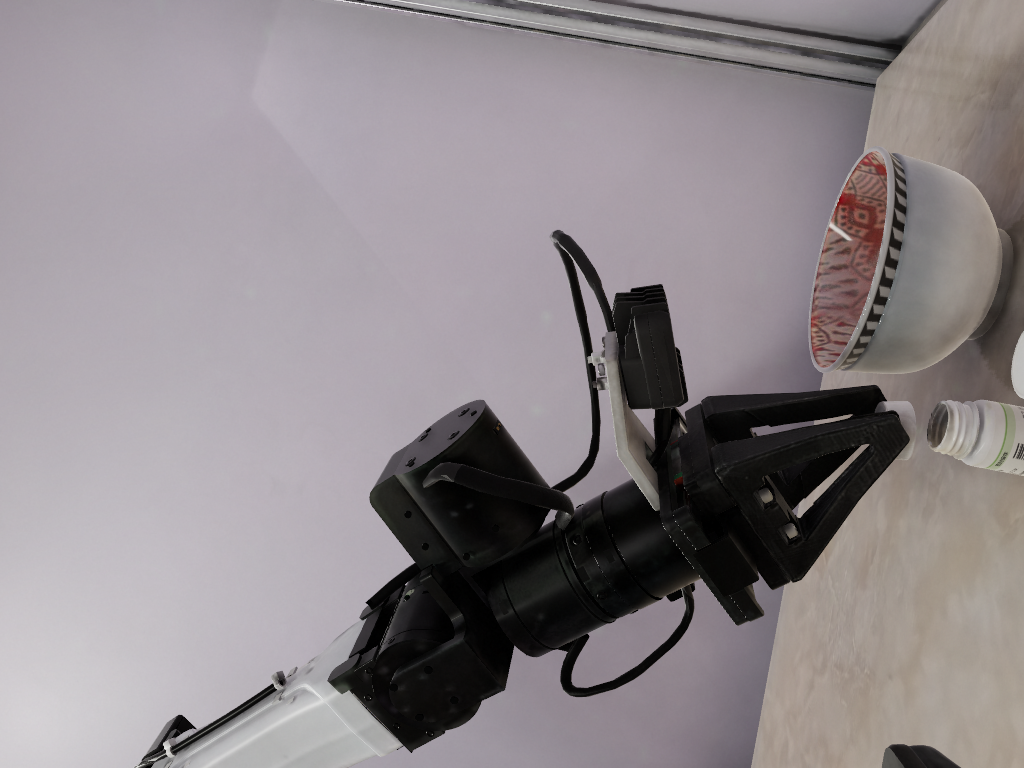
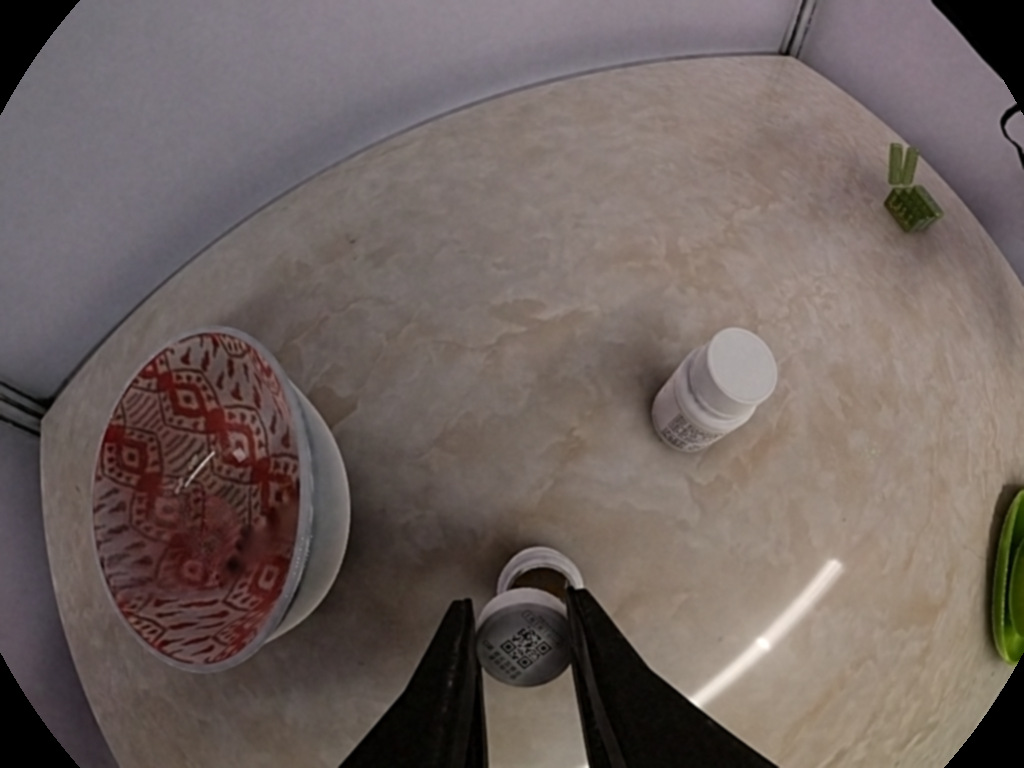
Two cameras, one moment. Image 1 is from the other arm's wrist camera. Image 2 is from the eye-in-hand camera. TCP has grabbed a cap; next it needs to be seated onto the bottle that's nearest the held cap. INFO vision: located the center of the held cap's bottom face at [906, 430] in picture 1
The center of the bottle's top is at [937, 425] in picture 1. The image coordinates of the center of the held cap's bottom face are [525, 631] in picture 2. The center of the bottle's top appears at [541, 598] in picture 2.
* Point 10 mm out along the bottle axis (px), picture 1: [914, 421]
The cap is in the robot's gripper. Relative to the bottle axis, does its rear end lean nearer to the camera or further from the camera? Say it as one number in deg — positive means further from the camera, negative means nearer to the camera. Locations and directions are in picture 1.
3
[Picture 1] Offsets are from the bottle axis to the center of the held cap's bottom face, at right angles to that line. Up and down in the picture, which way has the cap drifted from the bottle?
Down
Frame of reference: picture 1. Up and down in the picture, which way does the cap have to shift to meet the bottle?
Up
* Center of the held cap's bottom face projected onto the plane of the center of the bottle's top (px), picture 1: [928, 434]
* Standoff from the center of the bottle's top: 9.4 mm
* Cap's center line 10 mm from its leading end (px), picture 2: [525, 645]
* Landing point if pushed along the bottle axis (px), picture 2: [525, 623]
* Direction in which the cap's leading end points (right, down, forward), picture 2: [0.01, 0.22, 0.98]
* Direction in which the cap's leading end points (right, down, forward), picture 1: [0.99, 0.03, -0.12]
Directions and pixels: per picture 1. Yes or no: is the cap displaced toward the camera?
No
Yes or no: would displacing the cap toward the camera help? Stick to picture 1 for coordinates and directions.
Yes
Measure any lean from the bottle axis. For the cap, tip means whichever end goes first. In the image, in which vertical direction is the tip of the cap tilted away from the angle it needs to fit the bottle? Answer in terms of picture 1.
Up
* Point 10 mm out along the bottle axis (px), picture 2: [542, 604]
